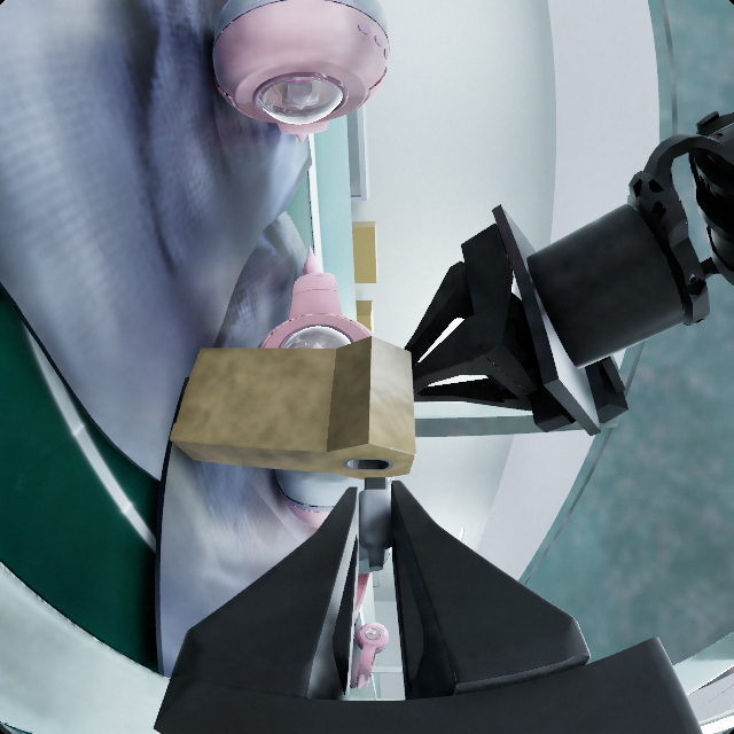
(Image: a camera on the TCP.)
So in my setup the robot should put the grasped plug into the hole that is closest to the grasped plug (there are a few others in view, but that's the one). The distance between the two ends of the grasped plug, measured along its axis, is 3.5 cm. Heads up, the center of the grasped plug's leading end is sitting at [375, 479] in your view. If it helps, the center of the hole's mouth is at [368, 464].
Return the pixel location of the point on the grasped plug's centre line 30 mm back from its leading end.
[376, 555]
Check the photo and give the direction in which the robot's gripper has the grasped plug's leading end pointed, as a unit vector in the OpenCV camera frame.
[0.01, -0.57, 0.82]
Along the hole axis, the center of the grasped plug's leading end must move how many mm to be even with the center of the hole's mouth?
6 mm
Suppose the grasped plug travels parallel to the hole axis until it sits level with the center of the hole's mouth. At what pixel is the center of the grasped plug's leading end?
[376, 464]
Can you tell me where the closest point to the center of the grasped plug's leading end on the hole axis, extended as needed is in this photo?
[367, 479]
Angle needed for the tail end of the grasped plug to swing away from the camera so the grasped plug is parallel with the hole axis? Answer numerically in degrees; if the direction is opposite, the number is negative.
18
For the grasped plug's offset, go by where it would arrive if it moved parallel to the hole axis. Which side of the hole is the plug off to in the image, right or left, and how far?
Right, 3 mm
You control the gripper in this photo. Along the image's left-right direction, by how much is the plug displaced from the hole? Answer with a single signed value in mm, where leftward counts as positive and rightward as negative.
-3 mm
